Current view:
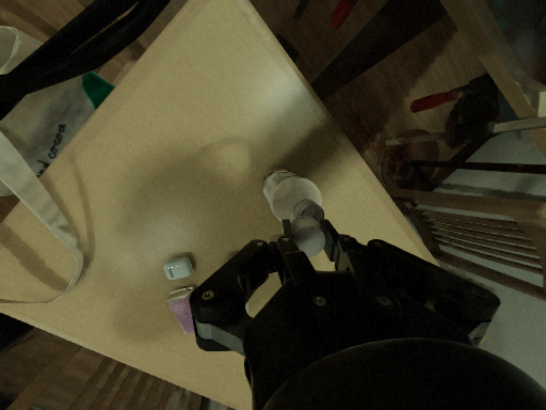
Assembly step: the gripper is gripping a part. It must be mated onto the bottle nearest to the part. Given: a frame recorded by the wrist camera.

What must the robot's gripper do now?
Swing the part's rear end 8° right, pivoting on its leading end. Move the part 10 mm right and 13 mm up in the image. Then push it straight on.
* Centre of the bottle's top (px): (312, 217)
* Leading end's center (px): (303, 231)
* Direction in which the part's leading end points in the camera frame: [-0.01, -0.25, 0.97]
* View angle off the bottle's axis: 29°
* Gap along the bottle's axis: 5 mm
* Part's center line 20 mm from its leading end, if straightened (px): (311, 241)
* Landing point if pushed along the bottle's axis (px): (302, 229)
